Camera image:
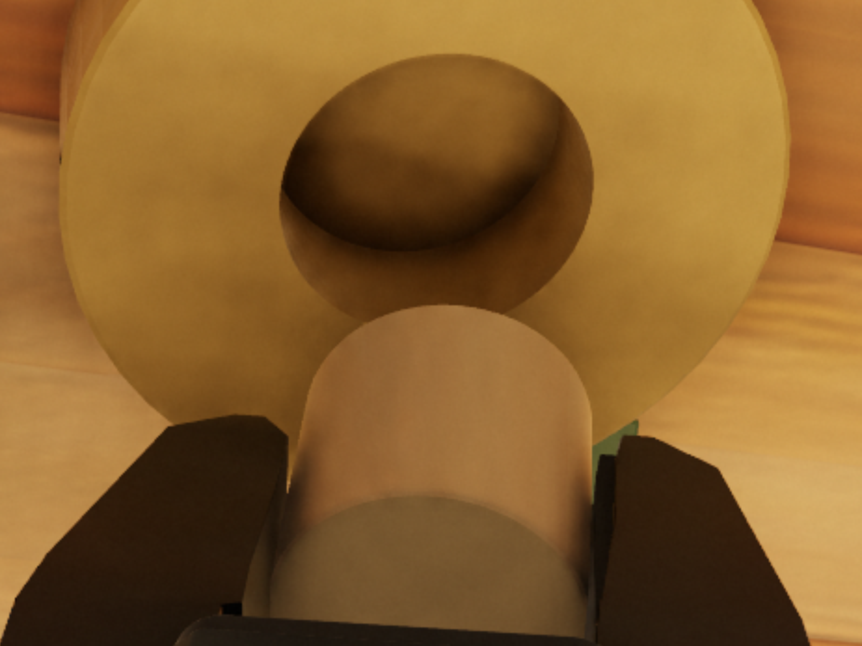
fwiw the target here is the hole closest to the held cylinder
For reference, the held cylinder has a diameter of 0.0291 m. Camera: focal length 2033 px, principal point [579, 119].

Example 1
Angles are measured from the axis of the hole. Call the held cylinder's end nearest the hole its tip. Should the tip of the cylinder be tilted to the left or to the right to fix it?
The tip should be tilted to the left.

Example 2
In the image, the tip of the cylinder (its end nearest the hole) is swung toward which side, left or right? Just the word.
right

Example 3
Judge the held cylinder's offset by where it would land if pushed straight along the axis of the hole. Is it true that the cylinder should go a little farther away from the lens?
No

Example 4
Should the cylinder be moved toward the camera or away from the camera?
toward the camera

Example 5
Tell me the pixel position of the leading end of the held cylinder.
[449, 420]

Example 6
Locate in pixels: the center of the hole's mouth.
[439, 197]

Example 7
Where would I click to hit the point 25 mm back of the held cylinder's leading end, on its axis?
[431, 589]

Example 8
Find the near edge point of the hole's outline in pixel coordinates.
[398, 61]

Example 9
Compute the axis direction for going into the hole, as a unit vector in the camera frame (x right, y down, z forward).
[-0.22, -0.44, 0.87]
